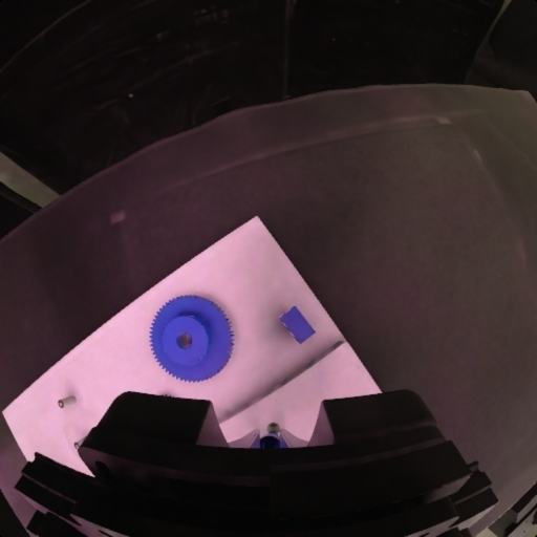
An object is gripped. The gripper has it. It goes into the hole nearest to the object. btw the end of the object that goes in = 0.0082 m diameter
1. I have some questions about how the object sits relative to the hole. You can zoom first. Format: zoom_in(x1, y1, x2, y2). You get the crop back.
zoom_in(230, 400, 340, 510)
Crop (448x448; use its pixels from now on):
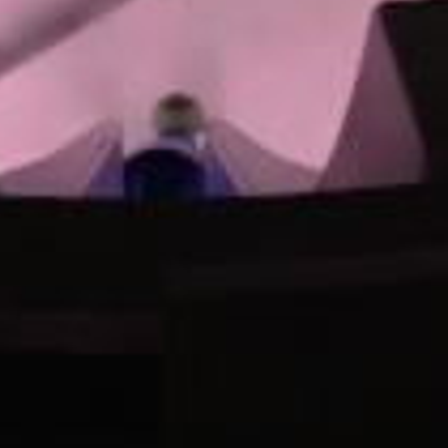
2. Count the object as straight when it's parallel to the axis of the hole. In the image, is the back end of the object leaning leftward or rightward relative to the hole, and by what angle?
Leftward, 4°
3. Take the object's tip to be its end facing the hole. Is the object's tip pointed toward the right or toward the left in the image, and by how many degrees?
Toward the right, 4°
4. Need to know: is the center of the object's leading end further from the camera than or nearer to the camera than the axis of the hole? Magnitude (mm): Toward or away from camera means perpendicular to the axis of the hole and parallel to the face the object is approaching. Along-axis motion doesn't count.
2 mm further
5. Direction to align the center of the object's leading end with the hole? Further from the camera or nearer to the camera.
Nearer
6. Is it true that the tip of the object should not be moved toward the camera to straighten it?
No
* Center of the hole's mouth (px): (177, 118)
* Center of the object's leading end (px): (174, 151)
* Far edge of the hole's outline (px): (178, 141)
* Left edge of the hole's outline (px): (150, 118)
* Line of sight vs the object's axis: 13 degrees
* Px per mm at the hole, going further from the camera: 5.1
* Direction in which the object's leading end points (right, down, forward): [0.09, 0.42, 0.90]
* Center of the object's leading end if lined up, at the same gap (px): (178, 138)
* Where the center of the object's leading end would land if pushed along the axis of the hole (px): (174, 130)
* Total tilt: 15 degrees
